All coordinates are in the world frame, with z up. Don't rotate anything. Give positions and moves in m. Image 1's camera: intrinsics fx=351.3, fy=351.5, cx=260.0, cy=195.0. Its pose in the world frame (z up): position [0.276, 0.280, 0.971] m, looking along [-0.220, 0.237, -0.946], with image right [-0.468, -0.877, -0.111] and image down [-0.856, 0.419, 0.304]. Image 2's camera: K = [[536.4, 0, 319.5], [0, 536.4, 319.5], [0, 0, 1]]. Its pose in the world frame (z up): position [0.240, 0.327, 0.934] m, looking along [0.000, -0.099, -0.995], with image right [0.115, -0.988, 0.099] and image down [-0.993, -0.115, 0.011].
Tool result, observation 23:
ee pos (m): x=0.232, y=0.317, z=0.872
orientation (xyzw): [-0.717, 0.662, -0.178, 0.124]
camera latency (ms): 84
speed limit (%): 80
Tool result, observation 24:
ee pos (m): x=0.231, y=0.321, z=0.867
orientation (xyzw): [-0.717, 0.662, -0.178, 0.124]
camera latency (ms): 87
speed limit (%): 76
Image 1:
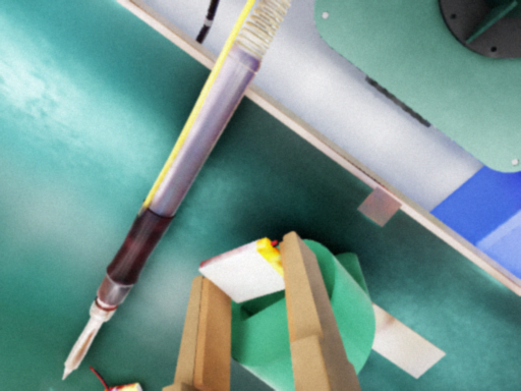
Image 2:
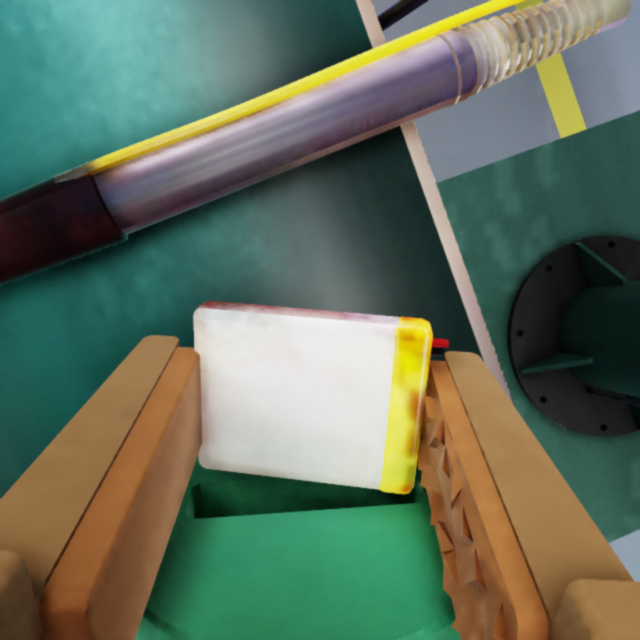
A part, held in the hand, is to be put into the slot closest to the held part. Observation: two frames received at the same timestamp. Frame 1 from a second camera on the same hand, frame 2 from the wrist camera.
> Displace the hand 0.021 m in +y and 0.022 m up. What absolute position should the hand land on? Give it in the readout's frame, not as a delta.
x=0.231, y=0.342, z=0.889

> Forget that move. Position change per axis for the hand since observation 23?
x=-0.001, y=0.004, z=-0.005
